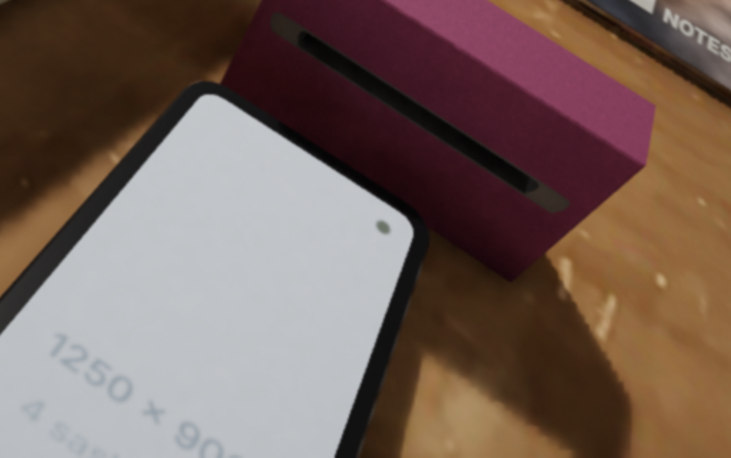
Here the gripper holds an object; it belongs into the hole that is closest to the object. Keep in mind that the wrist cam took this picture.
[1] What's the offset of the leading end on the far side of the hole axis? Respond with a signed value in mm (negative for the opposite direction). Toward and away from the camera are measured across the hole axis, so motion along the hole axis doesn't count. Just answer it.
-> 14.7
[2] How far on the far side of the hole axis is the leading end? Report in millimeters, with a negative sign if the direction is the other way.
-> 14.7
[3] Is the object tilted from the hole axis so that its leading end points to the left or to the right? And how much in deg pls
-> Left, 2 degrees
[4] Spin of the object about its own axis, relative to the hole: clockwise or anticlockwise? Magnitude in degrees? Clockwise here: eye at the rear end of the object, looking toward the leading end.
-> 0 degrees
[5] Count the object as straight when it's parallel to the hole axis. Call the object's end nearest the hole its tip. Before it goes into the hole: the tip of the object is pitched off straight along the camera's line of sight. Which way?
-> Away from the lens
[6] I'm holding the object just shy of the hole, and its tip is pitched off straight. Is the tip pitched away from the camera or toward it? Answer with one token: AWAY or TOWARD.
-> AWAY
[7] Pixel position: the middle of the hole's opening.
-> (414, 111)
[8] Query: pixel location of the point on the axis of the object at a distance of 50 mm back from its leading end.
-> (249, 261)
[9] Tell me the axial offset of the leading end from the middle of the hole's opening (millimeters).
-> 20.7 mm
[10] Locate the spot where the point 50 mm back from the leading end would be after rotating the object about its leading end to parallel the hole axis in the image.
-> (237, 272)
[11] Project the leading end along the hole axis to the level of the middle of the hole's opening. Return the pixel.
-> (339, 107)
